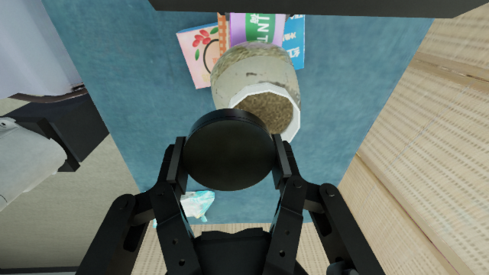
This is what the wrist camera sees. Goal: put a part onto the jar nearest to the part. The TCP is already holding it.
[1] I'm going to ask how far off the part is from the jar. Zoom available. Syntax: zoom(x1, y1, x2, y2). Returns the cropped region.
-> zoom(140, 10, 350, 220)
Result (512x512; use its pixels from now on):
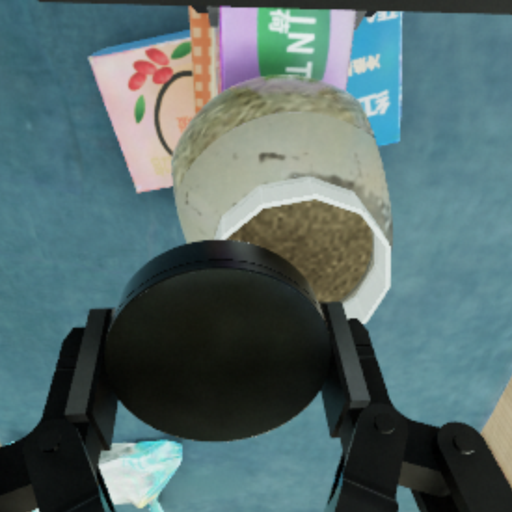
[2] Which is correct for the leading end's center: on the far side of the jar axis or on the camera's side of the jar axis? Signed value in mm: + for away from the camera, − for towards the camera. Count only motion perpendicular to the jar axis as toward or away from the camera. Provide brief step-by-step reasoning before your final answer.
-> Leading end at [219, 332], jar at [300, 283]
Gap along the axis ≈ 7.1 mm
Pushed straight on, it lands at [220, 318]
Its miss has a component of 29.6 px away from the camera
Scale that way ≈ 2.48 px/mm
Offset = 29.6 / 2.48 = 11.9 mm
Answer: 11.9
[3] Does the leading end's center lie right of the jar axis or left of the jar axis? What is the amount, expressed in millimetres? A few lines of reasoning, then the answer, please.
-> Leading end at [219, 332], jar at [300, 283]
Gap along the axis ≈ 7.1 mm
Pushed straight on, it lands at [220, 318]
Its miss has a component of 82.2 px left
Scale that way ≈ 3.08 px/mm
Offset = 82.2 / 3.08 = 26.7 mm
Answer: left, 26.7 mm
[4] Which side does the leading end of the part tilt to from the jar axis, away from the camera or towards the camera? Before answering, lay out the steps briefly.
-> Leading end at [219, 332]
10 mm back along its center line: [220, 352]
If it were straight, that would be at [218, 354]
The difference has a component of 1.6 px towards the camera
At about 2.45 px/mm, that's 1.6 / 2.45 = 0.7 mm
Its tail end leans asin(0.7 / 10) = 4° that way, so its leading end points away from the camera
Answer: away
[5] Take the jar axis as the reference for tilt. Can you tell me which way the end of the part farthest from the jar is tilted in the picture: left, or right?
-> Right
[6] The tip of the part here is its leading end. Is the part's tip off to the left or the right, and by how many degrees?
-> The left, 3°
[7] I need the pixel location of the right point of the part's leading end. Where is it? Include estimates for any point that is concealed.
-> [320, 321]
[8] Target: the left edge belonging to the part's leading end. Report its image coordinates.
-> [117, 343]
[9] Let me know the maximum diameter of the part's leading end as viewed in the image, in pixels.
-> 206 px
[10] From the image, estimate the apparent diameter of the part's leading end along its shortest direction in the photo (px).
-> 165 px
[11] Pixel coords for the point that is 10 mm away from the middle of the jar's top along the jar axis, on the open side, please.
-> [304, 302]
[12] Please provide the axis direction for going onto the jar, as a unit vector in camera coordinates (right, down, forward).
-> [-0.04, -0.61, 0.79]
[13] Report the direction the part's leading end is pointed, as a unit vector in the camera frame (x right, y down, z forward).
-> [-0.09, -0.55, 0.83]
